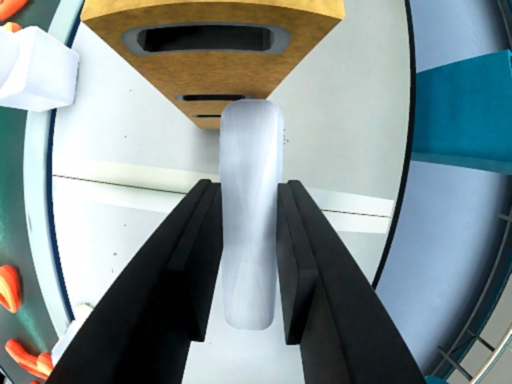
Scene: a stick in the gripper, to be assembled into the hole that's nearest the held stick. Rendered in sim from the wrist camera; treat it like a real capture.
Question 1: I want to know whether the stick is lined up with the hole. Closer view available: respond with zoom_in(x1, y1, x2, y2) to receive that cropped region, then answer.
zoom_in(130, 60, 400, 330)
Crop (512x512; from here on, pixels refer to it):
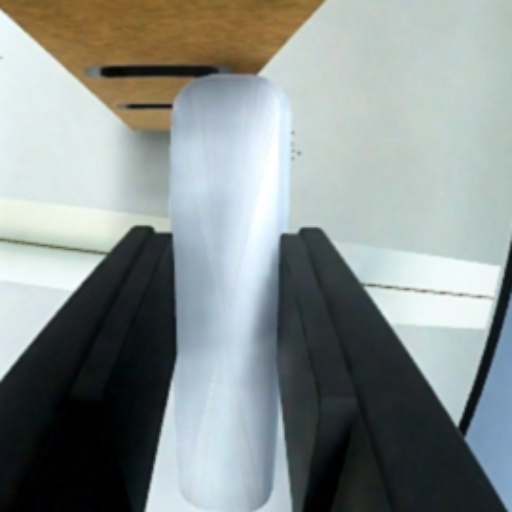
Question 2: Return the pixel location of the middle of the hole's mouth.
(158, 71)
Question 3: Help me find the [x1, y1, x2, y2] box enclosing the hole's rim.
[97, 65, 220, 77]
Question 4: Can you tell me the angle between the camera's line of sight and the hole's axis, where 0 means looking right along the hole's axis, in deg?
77°
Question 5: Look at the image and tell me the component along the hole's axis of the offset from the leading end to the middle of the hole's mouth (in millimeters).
1.3 mm
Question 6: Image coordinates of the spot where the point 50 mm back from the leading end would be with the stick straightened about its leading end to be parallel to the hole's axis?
(227, 353)
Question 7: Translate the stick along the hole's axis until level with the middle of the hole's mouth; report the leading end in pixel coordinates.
(231, 67)
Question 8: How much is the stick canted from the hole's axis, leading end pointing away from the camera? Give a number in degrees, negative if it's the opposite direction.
1
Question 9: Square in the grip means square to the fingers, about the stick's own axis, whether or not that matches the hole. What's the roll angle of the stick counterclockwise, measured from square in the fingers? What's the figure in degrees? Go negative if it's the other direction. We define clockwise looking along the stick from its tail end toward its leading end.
5
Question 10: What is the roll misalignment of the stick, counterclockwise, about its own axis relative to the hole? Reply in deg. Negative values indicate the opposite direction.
14
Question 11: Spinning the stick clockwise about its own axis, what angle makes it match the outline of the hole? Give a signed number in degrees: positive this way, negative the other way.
14
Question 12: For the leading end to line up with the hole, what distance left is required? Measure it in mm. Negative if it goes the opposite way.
12.8
